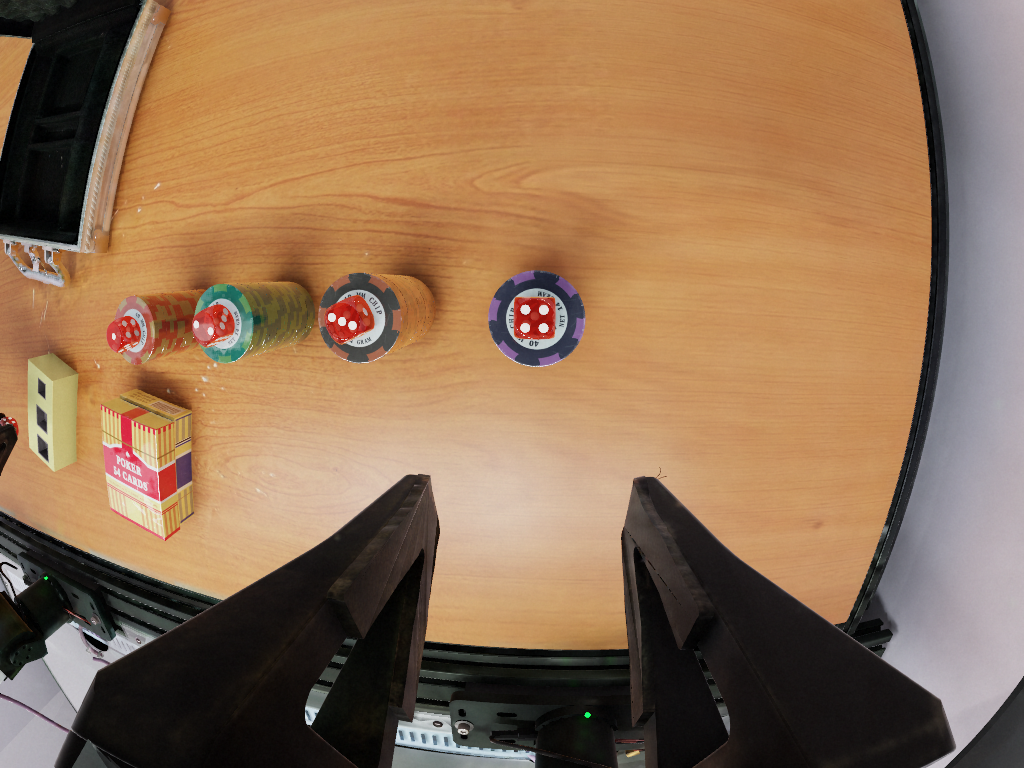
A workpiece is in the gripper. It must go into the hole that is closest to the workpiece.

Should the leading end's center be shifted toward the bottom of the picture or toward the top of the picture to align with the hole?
Down

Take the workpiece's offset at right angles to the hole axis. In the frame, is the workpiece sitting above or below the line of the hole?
Above
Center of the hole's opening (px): [41, 419]
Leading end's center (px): [15, 427]
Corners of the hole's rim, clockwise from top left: [37, 405], [46, 414], [46, 433], [37, 423]
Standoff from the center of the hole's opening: 33 mm

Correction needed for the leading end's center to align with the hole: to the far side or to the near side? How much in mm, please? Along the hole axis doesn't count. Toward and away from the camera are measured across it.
Hard to tell from this view: somewhere between 7 mm to the near side and 3 mm to the far side. A closer look or another angle would help.
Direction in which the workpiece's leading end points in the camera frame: [0.02, -0.11, 0.99]
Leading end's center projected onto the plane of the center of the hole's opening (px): [41, 417]

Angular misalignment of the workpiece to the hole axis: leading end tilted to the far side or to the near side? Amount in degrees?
Far side, 3 degrees

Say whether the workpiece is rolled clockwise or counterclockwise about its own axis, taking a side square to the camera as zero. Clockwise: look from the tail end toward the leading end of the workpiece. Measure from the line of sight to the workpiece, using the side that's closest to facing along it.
Clockwise
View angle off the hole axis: 63 degrees
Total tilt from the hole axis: 7 degrees
